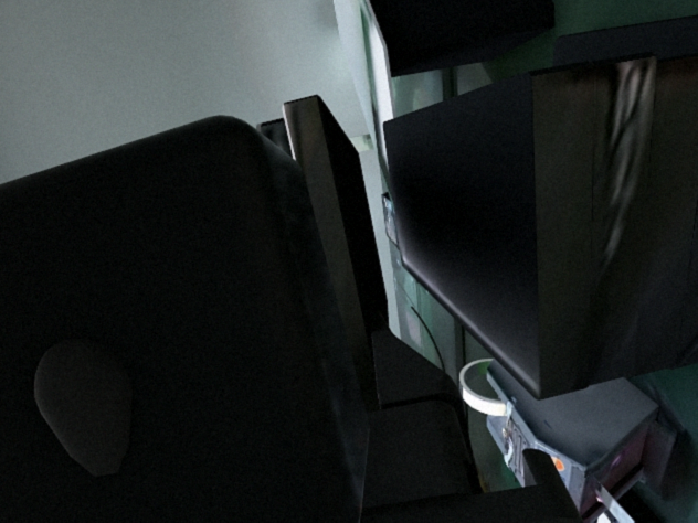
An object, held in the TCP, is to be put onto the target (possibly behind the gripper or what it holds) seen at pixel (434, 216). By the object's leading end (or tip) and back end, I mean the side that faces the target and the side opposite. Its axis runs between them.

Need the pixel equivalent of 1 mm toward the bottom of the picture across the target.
1.3
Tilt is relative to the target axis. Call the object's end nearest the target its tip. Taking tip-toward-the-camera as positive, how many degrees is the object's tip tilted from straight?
12 degrees
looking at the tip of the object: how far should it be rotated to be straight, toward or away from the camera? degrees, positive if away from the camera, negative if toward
+12°
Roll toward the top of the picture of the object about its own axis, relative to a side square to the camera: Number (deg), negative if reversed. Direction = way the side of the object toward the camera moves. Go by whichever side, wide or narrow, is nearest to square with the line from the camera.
-9
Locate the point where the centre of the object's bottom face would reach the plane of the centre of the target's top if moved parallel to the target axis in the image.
(446, 233)
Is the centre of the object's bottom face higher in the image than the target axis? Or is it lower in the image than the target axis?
lower
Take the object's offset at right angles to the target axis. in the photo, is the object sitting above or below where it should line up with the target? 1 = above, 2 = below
2
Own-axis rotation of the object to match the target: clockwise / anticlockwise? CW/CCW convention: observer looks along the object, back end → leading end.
clockwise
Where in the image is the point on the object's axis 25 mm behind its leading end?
(336, 255)
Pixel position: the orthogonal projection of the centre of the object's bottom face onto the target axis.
(363, 231)
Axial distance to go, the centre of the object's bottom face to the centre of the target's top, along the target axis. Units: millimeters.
55.9 mm
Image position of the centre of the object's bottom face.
(370, 249)
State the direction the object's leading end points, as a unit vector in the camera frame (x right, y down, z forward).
[0.97, -0.18, -0.13]
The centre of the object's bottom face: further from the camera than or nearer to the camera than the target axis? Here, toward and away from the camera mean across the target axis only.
nearer
